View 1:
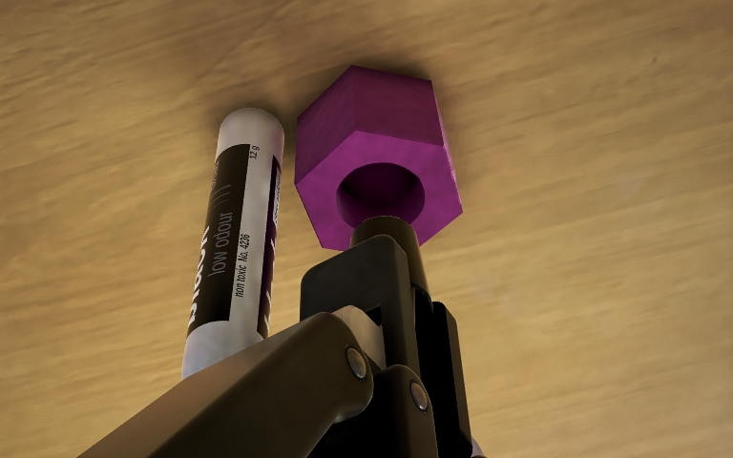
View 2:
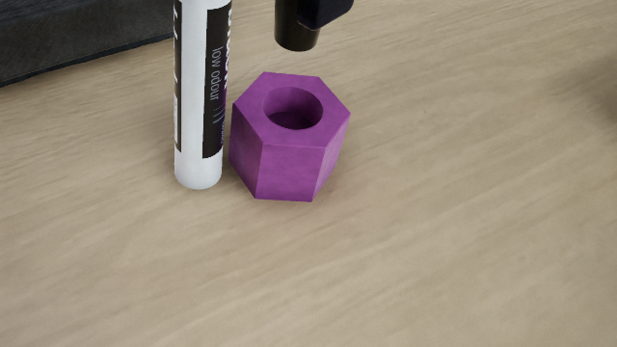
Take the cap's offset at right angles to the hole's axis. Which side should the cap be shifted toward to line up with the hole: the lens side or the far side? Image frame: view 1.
the far side
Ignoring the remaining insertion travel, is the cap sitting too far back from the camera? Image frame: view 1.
No.
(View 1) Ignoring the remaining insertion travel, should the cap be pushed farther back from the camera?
Yes.
